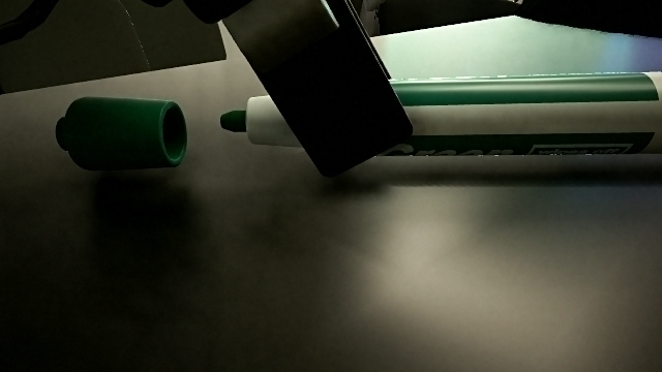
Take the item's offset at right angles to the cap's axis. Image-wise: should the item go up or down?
Down
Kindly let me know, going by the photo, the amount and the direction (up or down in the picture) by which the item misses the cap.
Up, 3 mm
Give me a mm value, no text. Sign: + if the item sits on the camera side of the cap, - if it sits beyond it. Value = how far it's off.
-2
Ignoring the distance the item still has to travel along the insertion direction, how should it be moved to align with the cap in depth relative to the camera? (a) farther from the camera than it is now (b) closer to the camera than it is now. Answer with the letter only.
b
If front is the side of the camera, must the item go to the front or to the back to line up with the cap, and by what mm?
To the front, 2 mm.
